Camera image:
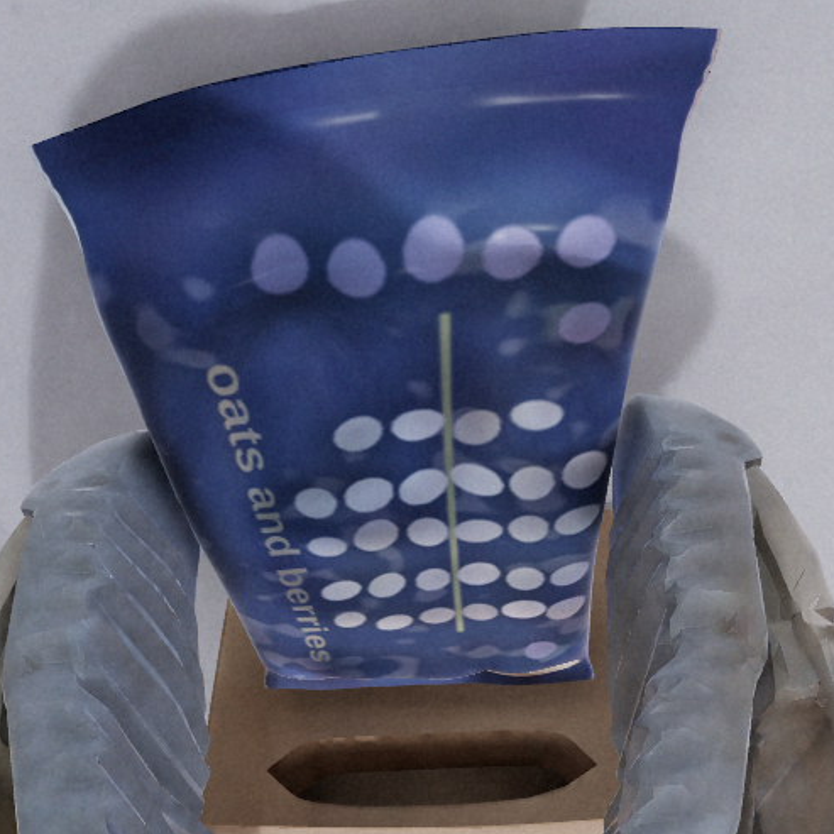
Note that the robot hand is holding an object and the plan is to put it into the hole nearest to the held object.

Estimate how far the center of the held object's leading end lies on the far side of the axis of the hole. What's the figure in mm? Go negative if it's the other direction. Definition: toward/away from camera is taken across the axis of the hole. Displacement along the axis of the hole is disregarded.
15
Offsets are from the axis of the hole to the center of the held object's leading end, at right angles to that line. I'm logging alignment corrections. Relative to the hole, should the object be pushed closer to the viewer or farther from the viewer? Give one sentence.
It should be pushed closer to the viewer.
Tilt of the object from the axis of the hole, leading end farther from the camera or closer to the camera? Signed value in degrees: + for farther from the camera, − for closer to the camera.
0
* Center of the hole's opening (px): x=430, y=768
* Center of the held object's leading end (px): x=427, y=687
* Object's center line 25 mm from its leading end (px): x=418, y=624
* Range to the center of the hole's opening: 15.5 cm
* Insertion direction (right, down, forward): [0.04, 0.64, 0.77]
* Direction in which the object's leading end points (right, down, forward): [0.05, 0.63, 0.77]
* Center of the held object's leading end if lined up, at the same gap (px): x=427, y=754
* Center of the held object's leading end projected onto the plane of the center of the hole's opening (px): x=429, y=704
